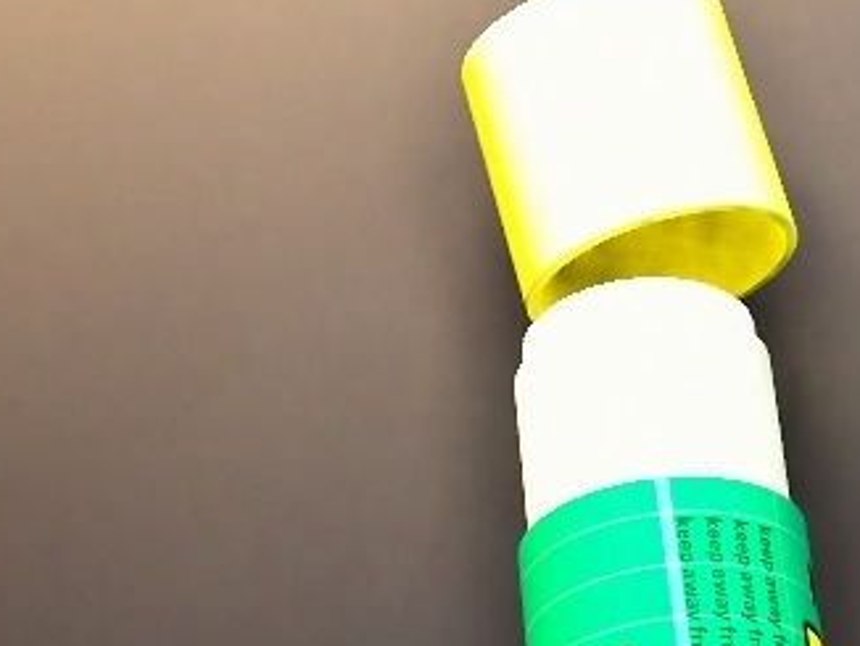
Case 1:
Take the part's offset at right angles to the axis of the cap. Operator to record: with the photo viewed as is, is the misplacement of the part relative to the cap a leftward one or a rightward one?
Leftward
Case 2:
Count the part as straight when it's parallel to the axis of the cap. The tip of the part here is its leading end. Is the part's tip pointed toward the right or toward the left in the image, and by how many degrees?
Toward the right, 9°
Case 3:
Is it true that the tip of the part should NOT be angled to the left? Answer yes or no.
no
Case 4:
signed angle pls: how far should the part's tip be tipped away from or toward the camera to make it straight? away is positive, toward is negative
-8°
